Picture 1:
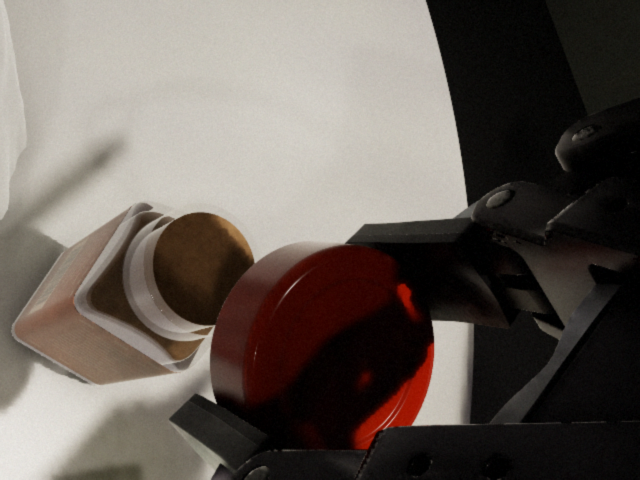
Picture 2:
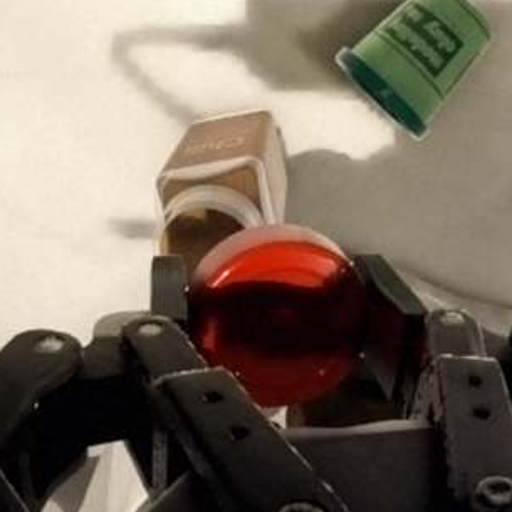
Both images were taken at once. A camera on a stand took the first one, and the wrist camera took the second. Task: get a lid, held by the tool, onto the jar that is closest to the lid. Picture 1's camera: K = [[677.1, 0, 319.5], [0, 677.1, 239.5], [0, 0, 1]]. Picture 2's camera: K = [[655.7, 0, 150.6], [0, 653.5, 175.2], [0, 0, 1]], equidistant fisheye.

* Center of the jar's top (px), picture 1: (207, 267)
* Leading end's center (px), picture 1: (307, 348)
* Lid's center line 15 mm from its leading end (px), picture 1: (351, 362)
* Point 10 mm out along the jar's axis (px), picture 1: (224, 260)
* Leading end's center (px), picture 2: (271, 306)
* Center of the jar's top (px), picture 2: (206, 251)
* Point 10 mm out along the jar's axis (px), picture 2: (201, 265)
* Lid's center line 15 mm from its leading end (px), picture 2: (283, 331)
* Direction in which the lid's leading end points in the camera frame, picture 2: [0.00, -0.21, 0.98]
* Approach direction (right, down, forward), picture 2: [0.23, -0.34, 0.91]
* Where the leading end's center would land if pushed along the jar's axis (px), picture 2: (282, 218)
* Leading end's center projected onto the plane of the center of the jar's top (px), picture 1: (184, 369)
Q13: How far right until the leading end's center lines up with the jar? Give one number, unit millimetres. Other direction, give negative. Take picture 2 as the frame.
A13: -22.4
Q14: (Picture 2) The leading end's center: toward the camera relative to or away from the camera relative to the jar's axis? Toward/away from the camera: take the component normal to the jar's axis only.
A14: Toward
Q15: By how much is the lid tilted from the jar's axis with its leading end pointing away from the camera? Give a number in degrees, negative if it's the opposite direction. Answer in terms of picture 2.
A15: +10.7
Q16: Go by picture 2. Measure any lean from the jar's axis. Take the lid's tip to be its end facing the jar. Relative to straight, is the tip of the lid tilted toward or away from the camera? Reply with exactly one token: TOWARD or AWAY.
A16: AWAY
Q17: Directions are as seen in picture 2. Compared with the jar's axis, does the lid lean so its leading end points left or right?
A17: Left
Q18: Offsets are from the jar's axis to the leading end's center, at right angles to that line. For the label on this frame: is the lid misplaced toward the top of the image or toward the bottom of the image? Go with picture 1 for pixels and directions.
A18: Bottom
